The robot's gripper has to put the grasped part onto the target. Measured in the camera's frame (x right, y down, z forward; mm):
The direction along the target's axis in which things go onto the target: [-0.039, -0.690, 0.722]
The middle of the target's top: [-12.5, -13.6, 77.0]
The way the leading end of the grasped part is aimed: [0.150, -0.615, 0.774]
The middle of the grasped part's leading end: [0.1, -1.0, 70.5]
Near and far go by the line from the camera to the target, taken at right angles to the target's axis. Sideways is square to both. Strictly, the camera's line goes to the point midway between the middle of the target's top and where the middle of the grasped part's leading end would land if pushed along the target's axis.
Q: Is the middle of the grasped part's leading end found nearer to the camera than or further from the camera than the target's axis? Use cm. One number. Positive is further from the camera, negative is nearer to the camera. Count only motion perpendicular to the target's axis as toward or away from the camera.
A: +0.4
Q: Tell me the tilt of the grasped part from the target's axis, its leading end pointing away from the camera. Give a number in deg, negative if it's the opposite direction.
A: +4
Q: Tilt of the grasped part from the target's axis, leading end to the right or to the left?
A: Right
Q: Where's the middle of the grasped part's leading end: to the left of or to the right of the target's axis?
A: Right
